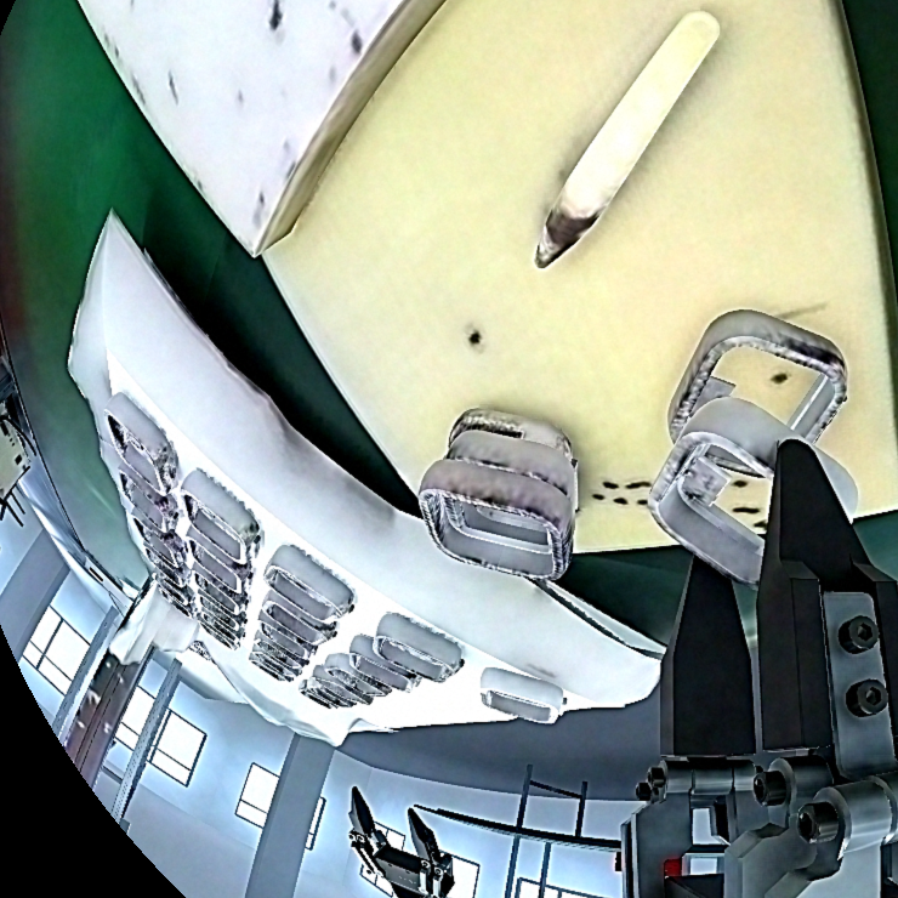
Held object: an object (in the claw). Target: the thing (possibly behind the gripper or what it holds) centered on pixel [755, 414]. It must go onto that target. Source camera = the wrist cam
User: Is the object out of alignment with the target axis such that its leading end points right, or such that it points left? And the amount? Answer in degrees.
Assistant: Right, 27°
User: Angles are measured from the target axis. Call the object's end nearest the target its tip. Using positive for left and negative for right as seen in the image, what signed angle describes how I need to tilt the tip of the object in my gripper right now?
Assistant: 27°
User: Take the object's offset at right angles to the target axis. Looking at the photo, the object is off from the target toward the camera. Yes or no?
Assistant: No
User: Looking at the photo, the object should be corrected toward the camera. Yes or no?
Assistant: Yes
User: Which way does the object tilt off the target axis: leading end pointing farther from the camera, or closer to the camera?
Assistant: Farther
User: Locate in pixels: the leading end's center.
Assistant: (754, 489)
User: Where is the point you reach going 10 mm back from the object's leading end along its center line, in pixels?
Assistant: (735, 517)
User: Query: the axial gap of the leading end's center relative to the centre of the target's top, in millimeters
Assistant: 25.6 mm
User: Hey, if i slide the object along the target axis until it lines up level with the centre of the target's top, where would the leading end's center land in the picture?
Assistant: (752, 420)
